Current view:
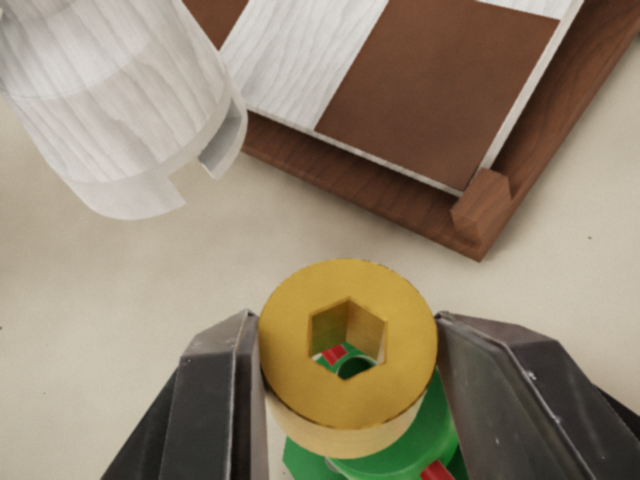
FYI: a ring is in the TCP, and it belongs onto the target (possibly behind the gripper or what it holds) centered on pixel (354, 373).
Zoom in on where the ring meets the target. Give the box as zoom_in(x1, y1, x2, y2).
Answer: zoom_in(250, 260, 470, 480)
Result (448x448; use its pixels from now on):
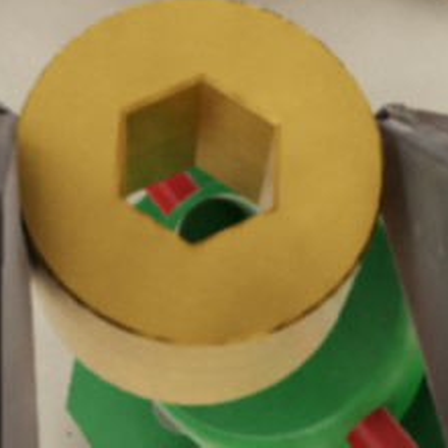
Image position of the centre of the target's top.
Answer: [212, 230]
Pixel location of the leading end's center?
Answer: [190, 239]
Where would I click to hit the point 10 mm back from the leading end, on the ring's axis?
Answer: [194, 194]
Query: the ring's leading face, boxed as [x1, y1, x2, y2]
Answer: [27, 91, 352, 406]
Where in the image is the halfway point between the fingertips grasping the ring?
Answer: [185, 158]
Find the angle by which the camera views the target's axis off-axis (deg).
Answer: 26
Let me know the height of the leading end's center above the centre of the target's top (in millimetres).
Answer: 5.4
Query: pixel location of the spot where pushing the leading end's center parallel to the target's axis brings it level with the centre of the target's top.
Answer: [208, 262]
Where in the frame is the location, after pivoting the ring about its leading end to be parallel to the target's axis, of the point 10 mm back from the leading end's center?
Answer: [151, 191]
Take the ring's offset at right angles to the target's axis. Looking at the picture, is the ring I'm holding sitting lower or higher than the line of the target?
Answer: lower
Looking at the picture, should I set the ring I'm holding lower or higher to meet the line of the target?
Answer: higher
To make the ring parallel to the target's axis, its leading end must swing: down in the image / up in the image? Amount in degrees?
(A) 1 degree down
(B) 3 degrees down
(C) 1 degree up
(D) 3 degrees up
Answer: B
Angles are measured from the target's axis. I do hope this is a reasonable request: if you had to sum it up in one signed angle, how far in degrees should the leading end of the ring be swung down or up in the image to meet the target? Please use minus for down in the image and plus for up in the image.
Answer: -3°
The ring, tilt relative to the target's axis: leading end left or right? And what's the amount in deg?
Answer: 18 degrees left
